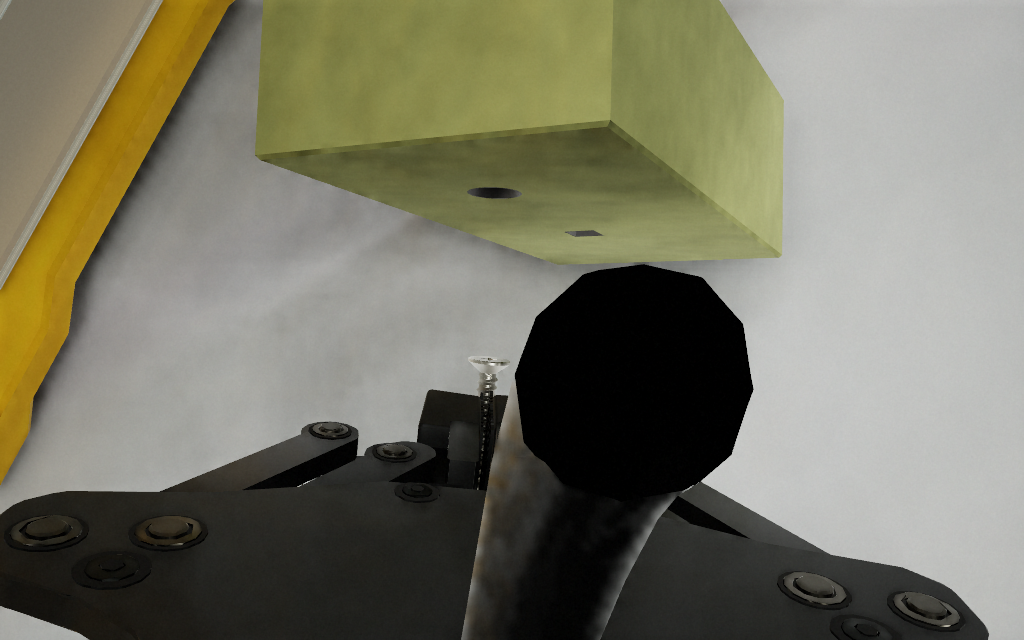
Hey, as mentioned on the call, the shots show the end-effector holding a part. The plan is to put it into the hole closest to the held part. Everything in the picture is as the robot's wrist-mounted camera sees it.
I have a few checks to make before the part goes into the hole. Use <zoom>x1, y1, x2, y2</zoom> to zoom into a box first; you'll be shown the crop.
<zoom>330, 170, 640, 480</zoom>
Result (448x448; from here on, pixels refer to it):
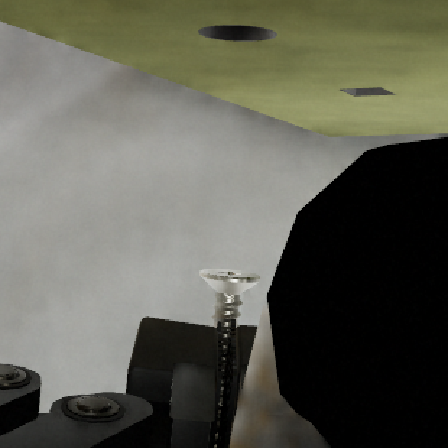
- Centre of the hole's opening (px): x=237, y=33
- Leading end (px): x=230, y=273
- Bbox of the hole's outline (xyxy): [201, 25, 274, 40]
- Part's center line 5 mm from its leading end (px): x=225, y=318
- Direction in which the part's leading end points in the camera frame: [0.10, -0.99, -0.09]
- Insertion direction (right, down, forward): [0.03, -1.00, 0.08]
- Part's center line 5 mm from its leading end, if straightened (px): x=228, y=319
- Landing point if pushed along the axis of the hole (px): x=238, y=37
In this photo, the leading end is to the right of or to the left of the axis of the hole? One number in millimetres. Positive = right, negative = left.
0
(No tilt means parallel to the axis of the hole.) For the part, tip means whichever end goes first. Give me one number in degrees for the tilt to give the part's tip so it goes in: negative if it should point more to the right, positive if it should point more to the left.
+4°
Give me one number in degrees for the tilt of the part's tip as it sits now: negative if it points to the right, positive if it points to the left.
-4°
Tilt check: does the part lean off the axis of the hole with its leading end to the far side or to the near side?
Near side
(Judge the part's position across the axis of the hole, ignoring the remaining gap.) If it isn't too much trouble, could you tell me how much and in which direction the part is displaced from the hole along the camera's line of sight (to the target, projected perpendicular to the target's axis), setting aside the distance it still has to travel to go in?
2 mm away from the camera
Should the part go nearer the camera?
Yes
